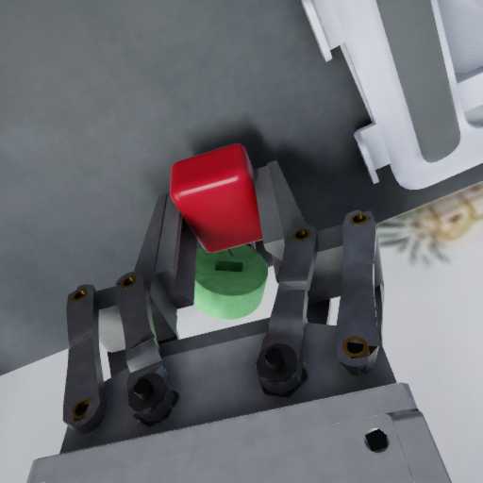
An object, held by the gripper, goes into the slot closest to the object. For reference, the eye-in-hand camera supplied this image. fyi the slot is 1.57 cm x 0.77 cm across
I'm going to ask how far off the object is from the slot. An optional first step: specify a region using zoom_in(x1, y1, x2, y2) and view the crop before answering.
zoom_in(170, 140, 310, 280)
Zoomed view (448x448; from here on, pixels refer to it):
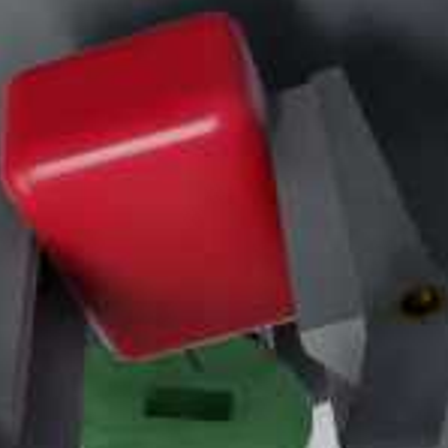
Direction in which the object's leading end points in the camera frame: [0.29, 0.57, 0.77]
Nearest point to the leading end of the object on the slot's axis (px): (196, 357)
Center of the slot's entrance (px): (189, 403)
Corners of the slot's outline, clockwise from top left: (145, 385), (233, 391), (234, 422), (144, 416)

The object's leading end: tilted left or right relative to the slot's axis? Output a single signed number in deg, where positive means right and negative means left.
22
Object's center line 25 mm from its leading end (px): (189, 262)
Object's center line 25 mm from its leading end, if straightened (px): (254, 235)

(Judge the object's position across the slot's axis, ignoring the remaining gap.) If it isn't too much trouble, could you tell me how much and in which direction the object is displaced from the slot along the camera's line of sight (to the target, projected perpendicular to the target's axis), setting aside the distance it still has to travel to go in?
3 mm away from the camera

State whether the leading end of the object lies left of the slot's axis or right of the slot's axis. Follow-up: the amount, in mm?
6 mm right

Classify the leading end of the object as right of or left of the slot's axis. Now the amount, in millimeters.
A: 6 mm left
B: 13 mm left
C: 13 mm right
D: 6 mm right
D

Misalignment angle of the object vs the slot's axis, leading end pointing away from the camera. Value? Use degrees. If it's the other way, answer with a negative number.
15

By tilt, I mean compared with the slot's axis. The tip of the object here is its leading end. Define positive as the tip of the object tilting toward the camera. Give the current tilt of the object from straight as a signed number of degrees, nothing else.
-15

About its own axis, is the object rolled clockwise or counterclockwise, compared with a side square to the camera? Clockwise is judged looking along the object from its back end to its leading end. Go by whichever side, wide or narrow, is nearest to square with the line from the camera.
Clockwise
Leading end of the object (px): (234, 350)
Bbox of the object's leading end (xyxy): [193, 326, 276, 375]
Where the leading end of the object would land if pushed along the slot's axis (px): (226, 396)
